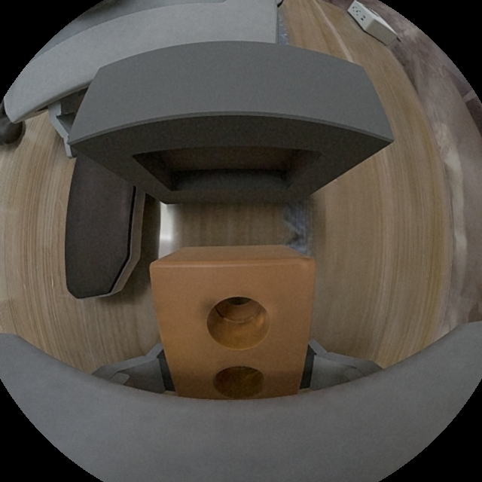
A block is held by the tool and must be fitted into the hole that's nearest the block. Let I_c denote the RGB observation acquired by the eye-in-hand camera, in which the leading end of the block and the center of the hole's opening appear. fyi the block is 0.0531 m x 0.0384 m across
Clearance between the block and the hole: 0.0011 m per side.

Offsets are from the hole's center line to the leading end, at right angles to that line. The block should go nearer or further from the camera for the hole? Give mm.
Nearer, 8.6 mm.

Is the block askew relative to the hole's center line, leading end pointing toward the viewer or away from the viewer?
Toward

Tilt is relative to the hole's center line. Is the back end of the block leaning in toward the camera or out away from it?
away

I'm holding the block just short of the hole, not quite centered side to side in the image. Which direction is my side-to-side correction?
Leftward.

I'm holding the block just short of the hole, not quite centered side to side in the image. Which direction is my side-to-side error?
Rightward.
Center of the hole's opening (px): (227, 173)
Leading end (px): (232, 251)
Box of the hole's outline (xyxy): [129, 152, 324, 191]
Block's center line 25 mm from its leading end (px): (234, 310)
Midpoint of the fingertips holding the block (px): (236, 358)
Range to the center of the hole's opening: 7.1 cm
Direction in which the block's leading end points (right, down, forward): [-0.02, -1.00, -0.09]
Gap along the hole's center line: 28.4 mm
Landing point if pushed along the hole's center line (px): (232, 180)
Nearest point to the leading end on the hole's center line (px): (227, 252)
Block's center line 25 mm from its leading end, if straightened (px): (233, 312)
